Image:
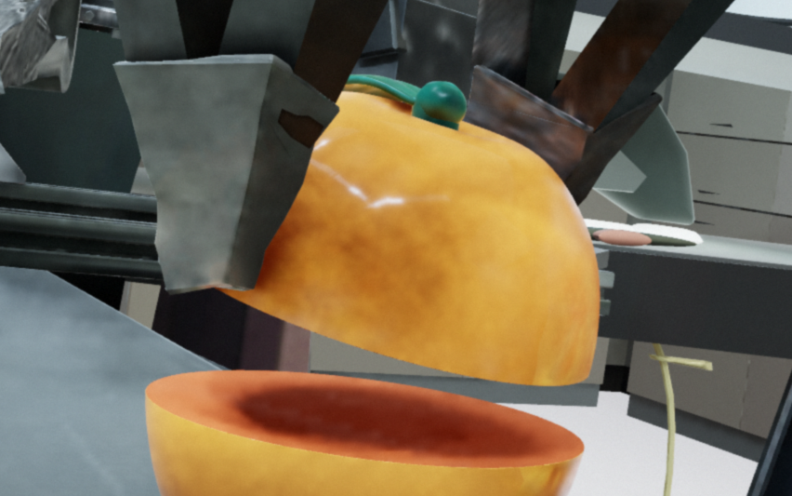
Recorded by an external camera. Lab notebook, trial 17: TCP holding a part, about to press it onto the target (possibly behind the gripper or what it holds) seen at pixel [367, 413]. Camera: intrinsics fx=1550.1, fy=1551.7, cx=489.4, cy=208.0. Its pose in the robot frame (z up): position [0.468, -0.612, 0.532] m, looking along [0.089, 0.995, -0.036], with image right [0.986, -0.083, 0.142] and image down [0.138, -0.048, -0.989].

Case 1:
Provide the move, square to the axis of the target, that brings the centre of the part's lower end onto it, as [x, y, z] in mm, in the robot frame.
[0.3, -0.2, 0.0]
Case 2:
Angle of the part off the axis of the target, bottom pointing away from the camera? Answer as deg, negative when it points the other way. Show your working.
If it were straight, the part would be seen about 84° from end-on
It's seen about 78° from end-on
Its tail end leans 84 - 78 = 6° closer to the camera, so its bottom points farther from the camera
So: +6
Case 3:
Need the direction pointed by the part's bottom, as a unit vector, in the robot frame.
[-0.16, 0.10, -0.98]
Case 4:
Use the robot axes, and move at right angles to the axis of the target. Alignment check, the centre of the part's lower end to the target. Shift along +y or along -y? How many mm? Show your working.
Move right ≈ 0.3 mm, along [1.00, -0.03, 0.00]
Move farther from the camera ≈ -0.2 mm, along [0.03, 1.00, 0.00]
y: 0.3 × -0.03 + -0.2 × 1.0 = -0.2 mm
So: -y, 0.2 mm
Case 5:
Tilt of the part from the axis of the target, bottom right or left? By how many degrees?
Left, 9°
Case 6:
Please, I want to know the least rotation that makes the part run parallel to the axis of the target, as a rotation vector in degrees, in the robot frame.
[-6, -9, 0]
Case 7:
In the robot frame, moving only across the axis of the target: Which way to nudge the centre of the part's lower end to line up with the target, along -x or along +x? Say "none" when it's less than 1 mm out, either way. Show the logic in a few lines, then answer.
Move right ≈ 0.3 mm, along [1.00, -0.03, 0.00]
Move farther from the camera ≈ -0.2 mm, along [0.03, 1.00, 0.00]
x: 0.3 × 1.0 + -0.2 × 0.03 = 0.3 mm
So: none
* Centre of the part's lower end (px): x=379, y=309
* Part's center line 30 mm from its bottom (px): x=446, y=100
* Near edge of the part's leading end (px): x=368, y=359
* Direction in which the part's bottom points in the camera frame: [-0.31, 0.94, 0.12]
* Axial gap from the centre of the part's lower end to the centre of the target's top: 14.4 mm
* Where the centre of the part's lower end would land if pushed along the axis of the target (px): x=365, y=412
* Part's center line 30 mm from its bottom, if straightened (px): x=410, y=91
